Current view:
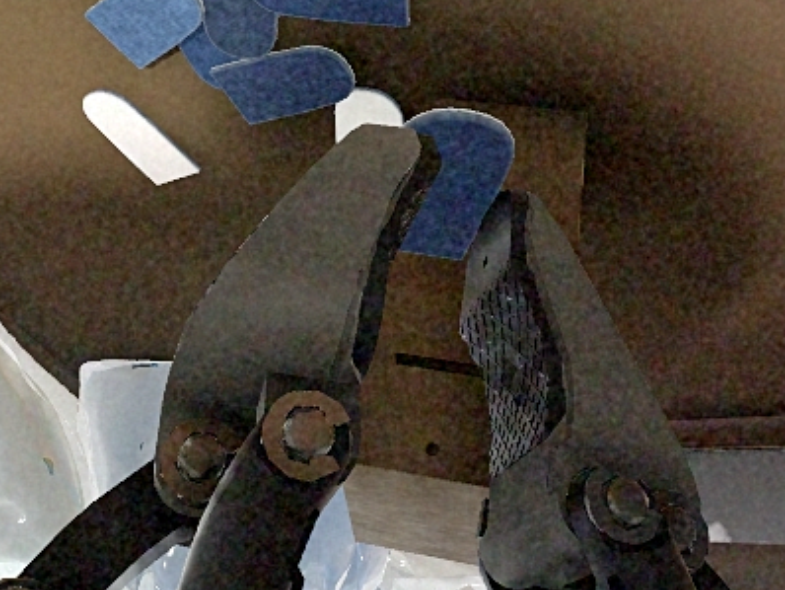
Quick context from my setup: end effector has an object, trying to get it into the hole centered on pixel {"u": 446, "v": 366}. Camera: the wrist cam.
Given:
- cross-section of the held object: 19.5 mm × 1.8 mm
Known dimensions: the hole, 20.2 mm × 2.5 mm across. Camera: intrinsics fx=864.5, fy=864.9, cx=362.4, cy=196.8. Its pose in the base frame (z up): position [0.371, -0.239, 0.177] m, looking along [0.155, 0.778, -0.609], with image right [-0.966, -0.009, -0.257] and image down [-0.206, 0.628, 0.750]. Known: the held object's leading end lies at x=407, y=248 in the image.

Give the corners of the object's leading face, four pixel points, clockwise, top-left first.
x=352, y=235, x=461, y=252, x=461, y=261, x=351, y=244
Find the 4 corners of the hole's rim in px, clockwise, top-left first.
x=395, y=352, x=501, y=368, x=499, y=380, x=392, y=363
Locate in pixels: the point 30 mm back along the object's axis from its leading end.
x=456, y=144
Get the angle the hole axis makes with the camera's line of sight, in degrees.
29°
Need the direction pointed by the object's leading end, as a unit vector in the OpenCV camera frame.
[-0.19, 0.55, 0.81]
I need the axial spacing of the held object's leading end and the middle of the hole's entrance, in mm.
25.9 mm
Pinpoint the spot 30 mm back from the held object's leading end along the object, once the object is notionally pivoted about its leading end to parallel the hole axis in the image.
x=401, y=125
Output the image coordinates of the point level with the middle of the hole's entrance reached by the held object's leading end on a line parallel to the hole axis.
x=411, y=327
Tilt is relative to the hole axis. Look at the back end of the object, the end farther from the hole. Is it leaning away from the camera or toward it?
Toward it
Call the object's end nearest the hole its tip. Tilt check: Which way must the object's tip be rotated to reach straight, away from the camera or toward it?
The tip must be rotated 6° toward the camera.
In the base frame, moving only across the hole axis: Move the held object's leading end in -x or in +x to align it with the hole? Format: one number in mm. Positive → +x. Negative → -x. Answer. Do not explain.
-8.3
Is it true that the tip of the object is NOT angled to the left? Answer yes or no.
no
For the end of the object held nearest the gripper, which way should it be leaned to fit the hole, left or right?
left
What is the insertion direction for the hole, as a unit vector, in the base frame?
[-0.08, 1.00, 0.00]
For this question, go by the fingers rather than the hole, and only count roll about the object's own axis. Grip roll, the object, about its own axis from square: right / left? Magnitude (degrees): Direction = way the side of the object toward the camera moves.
right, 1°
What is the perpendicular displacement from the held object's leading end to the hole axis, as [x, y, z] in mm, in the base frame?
[-8.3, -0.7, 6.6]
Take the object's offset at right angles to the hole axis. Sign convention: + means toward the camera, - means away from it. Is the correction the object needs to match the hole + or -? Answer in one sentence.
The correction is +.
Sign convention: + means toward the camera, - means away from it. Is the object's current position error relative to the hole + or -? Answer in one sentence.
The error is -.
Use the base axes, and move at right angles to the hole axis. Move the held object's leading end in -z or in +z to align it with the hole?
+z
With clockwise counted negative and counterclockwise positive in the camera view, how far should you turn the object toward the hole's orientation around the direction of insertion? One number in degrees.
-9°
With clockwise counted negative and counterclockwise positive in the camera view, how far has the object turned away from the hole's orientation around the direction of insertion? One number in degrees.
+9°
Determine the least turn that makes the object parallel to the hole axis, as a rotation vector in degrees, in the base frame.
[2, 0, 16]
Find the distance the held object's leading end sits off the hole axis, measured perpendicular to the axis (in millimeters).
10.7 mm
